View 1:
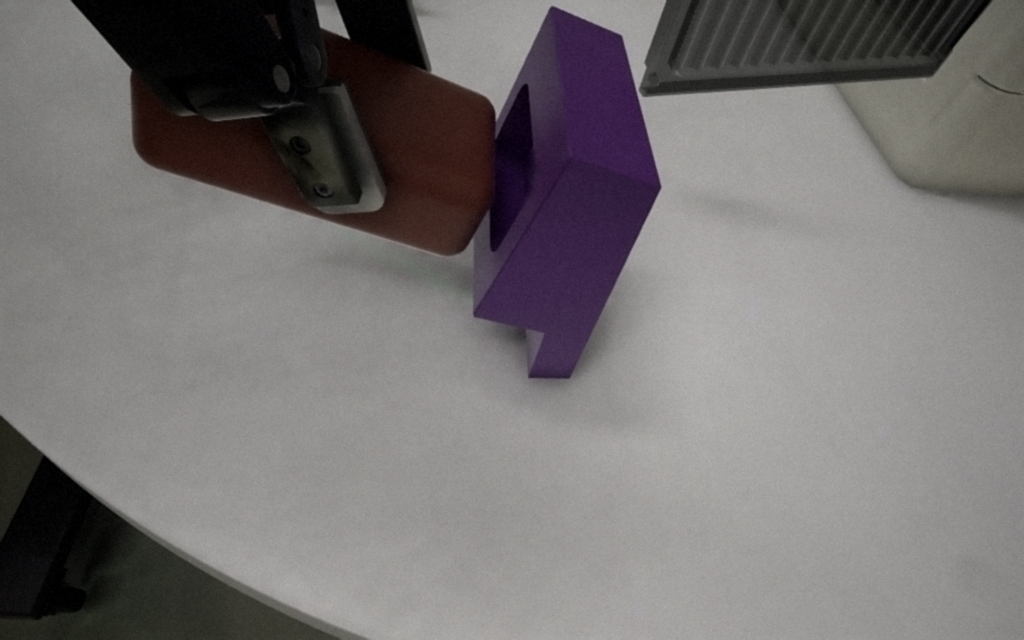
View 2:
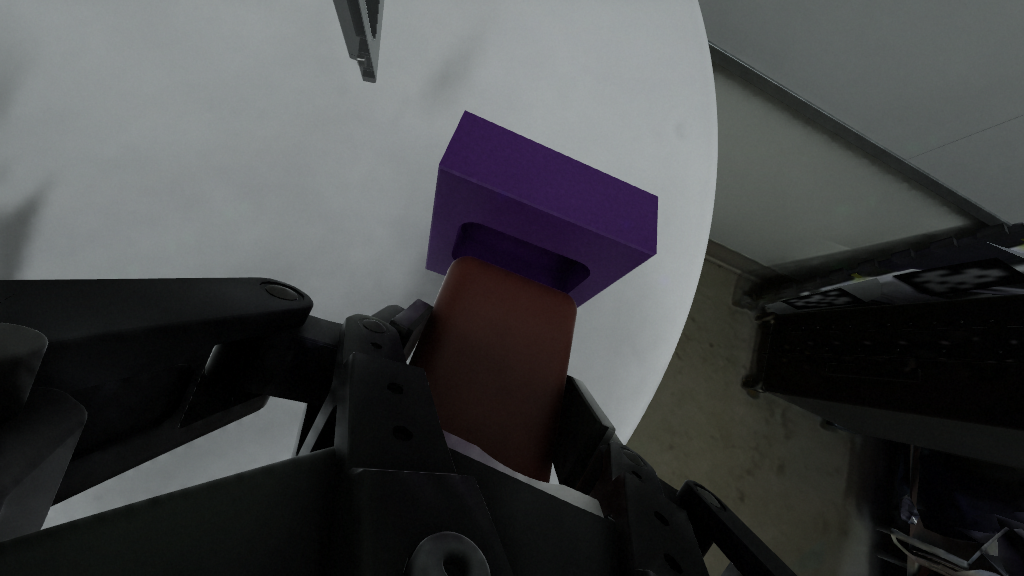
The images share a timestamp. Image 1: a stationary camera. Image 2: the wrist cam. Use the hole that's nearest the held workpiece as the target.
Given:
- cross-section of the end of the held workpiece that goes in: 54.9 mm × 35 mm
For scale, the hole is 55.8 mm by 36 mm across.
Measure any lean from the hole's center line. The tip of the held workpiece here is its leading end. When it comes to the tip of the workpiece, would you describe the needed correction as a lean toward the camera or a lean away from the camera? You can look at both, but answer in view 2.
Toward
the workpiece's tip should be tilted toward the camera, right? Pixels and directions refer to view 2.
yes
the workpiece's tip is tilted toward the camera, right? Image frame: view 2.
no
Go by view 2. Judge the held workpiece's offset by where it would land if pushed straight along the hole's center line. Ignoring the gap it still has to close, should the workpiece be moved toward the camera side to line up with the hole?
Yes
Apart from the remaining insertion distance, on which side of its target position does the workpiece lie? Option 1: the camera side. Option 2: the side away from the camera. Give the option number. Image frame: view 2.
2
